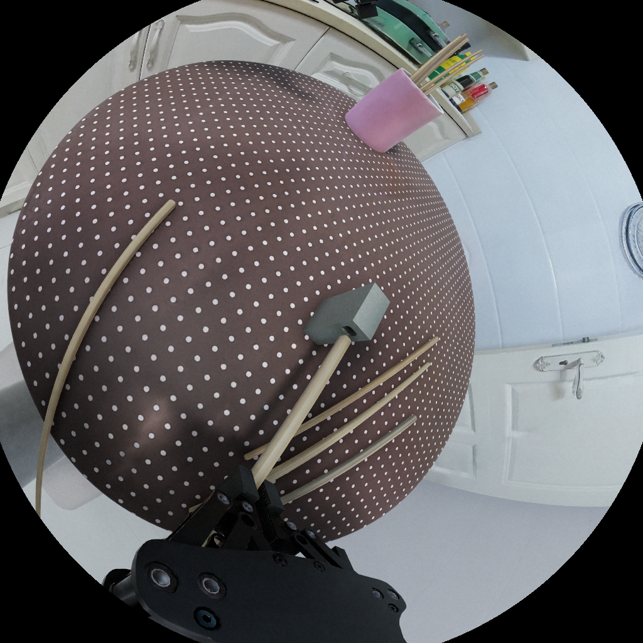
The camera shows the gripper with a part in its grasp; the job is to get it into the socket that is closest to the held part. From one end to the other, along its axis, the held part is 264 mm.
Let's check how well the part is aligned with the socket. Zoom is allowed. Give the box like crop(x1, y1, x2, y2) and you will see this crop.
crop(300, 300, 400, 400)
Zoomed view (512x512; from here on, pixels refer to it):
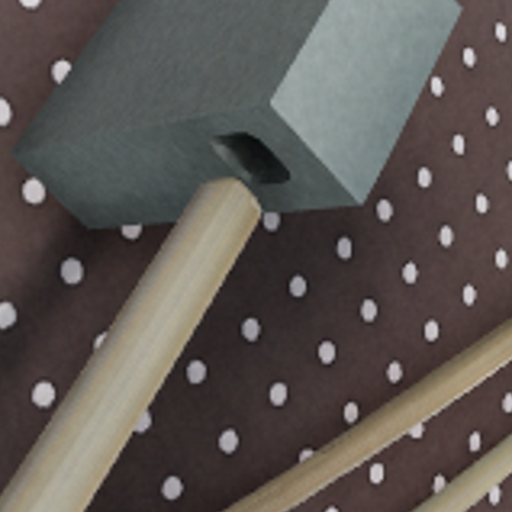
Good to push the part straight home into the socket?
Not yet. Swing the part's rear end 7° farther from the camera, pivoting on its leading end. Move the part 3.2 mm closer to the camera. Then guide it straight in.
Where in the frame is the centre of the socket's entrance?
(250, 159)
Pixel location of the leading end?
(235, 192)
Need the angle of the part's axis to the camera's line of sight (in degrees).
56
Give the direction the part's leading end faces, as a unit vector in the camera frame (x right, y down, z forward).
[0.49, -0.67, 0.56]
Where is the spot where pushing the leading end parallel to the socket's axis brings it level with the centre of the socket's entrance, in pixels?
(247, 173)
